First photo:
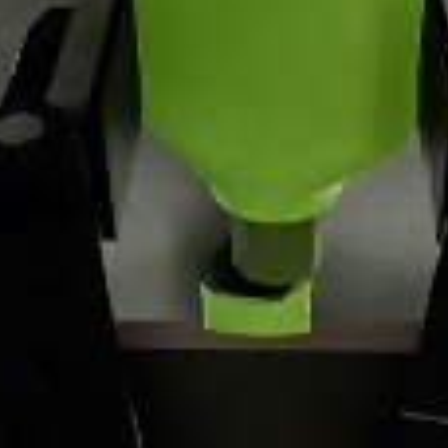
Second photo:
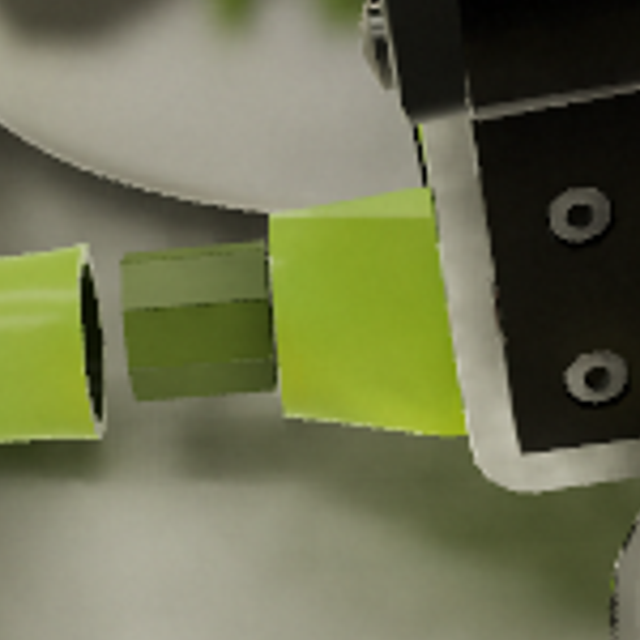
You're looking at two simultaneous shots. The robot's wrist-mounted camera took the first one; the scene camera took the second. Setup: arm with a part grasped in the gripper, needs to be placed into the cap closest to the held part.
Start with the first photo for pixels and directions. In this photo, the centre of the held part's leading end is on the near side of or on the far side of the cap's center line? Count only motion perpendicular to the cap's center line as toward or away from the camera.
Near side
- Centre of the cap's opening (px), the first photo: x=256, y=266
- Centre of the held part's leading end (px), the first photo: x=277, y=257
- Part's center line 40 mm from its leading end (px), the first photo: x=275, y=36
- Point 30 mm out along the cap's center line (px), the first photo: x=252, y=112
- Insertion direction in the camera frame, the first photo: [0.04, 0.82, 0.57]
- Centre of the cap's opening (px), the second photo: x=92, y=341
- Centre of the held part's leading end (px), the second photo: x=130, y=327
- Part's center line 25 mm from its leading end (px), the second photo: x=391, y=305
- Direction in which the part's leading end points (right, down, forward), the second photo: [-0.98, 0.08, 0.16]
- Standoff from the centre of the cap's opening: 0.0043 m
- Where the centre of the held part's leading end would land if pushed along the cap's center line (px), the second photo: x=85, y=331
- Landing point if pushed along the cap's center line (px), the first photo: x=277, y=278
